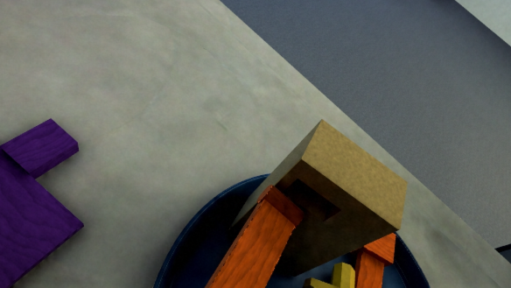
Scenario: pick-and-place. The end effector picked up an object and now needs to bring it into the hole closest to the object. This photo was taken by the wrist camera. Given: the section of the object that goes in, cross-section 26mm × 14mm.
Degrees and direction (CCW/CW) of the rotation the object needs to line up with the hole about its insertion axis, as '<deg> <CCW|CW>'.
6 CCW

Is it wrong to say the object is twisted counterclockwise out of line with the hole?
Yes

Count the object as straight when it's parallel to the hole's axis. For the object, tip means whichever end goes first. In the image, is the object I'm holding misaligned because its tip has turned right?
Yes

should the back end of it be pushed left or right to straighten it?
right

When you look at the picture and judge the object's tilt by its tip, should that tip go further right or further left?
The tip should go further left.

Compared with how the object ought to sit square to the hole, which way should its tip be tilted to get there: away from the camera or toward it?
Toward it

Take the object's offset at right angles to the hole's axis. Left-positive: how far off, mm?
14.5 mm

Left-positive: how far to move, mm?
-14.5 mm

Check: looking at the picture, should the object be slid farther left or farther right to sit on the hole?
Farther right

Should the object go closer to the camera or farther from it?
Closer
